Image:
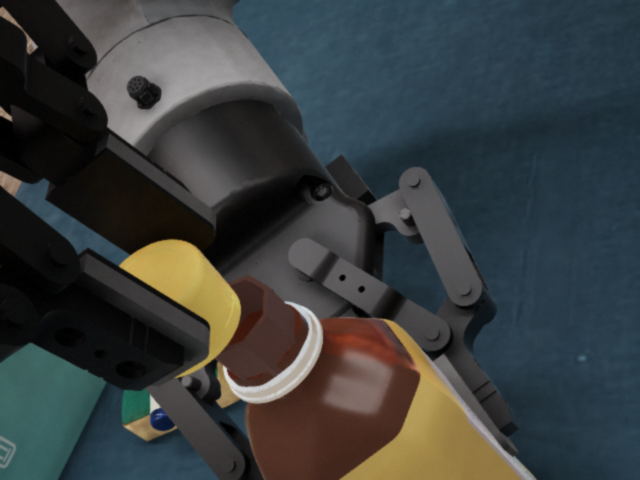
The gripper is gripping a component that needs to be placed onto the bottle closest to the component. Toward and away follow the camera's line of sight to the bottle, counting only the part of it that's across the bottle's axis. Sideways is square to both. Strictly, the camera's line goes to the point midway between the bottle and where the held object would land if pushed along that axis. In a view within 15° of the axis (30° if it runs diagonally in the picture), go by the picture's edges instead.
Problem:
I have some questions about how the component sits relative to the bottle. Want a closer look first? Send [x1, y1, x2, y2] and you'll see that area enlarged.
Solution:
[60, 210, 300, 450]
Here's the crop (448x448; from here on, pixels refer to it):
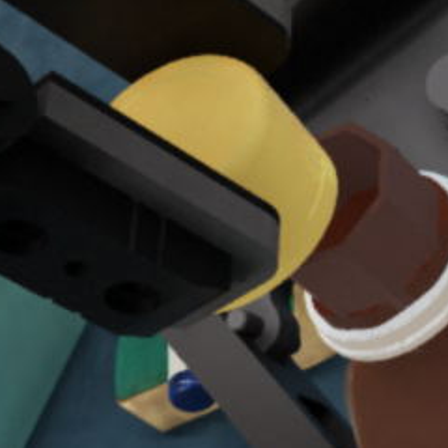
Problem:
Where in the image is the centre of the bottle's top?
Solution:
(318, 194)
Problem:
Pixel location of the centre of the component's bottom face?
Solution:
(241, 223)
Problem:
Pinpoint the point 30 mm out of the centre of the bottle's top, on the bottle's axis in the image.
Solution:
(186, 73)
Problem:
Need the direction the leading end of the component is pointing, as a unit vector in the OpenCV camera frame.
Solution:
[0.40, 0.61, 0.68]
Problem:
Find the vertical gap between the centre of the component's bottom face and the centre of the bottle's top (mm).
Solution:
8.7
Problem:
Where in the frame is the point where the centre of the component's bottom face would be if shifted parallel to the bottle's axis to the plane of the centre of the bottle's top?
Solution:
(278, 256)
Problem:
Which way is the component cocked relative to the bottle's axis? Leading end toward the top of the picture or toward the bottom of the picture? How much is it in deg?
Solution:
5.2° down
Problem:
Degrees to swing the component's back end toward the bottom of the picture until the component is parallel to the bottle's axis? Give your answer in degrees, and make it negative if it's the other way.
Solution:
5.2
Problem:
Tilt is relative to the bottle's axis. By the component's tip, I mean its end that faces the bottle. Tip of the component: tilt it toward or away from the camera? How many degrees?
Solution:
Toward, 4.2°
